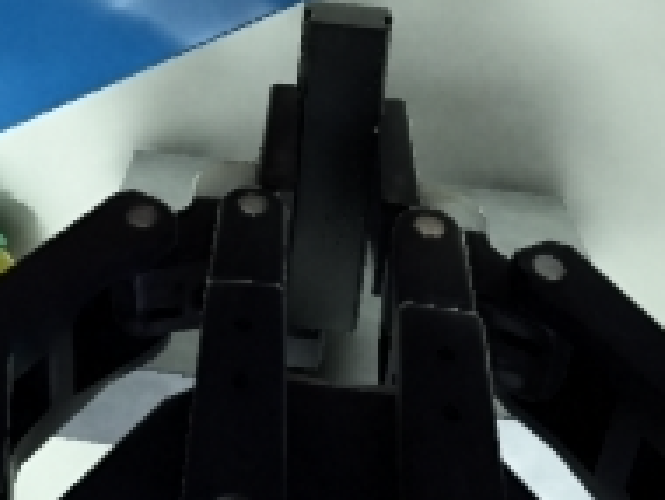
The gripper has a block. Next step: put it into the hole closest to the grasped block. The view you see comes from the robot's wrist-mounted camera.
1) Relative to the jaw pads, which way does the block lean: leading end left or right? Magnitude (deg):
Left, 1°
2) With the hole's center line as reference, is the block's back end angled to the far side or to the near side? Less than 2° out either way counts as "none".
Far side
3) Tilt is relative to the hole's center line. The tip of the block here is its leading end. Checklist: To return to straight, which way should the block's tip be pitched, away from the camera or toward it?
The tip should be pitched 3° away from the camera.
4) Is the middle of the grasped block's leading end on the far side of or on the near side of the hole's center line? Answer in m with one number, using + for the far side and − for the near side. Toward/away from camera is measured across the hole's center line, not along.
+0.0024
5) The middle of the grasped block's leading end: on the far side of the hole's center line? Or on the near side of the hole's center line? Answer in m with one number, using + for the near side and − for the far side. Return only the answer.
-0.0024
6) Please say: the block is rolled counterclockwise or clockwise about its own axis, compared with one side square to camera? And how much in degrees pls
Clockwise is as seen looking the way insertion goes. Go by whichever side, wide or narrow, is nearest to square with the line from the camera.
Counterclockwise, 2°
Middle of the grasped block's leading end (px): (316, 305)
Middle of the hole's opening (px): (276, 328)
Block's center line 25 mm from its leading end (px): (327, 202)
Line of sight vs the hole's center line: 50°
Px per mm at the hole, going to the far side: 3.1
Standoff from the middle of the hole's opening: 0.0058 m
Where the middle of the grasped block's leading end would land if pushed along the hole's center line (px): (314, 327)
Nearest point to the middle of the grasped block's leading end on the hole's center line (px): (278, 306)
